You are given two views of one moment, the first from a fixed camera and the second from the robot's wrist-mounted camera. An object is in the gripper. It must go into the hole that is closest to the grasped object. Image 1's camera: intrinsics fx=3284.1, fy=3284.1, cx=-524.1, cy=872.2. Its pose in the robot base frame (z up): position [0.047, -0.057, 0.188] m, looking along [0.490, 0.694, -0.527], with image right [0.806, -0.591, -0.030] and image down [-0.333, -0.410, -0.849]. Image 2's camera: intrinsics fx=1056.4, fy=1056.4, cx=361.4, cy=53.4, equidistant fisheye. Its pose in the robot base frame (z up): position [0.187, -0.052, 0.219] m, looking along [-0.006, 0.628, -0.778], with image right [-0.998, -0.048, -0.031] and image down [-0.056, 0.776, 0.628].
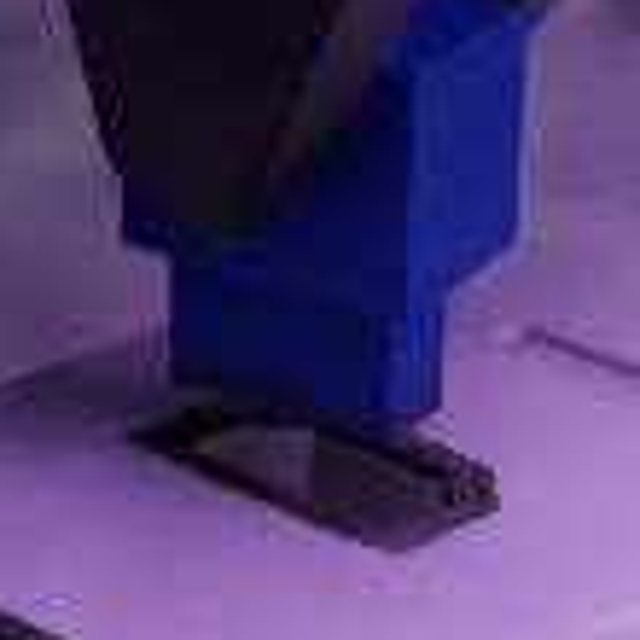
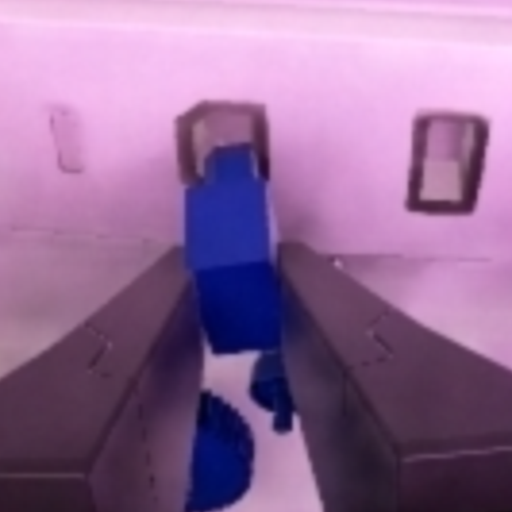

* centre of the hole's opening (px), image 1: [328, 463]
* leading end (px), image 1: [312, 386]
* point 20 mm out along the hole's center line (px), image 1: [362, 173]
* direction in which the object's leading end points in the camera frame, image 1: [0.14, 0.79, 0.60]
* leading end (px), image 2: [235, 181]
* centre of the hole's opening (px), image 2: [222, 154]
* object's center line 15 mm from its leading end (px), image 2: [238, 252]
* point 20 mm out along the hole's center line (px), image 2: [206, 245]
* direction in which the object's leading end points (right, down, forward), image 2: [-0.12, -0.62, 0.78]
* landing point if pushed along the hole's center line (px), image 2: [239, 153]
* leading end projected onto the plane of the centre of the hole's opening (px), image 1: [302, 477]
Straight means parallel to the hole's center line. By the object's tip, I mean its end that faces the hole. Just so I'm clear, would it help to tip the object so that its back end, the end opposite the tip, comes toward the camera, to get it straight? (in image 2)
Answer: No
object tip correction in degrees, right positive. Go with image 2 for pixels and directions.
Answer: 8
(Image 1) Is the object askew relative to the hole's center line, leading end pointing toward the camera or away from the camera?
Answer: away
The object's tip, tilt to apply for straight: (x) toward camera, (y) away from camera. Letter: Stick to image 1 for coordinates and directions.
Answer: x
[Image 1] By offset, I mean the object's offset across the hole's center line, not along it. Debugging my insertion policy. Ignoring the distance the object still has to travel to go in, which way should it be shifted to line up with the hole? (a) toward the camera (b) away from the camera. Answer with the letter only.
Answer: b
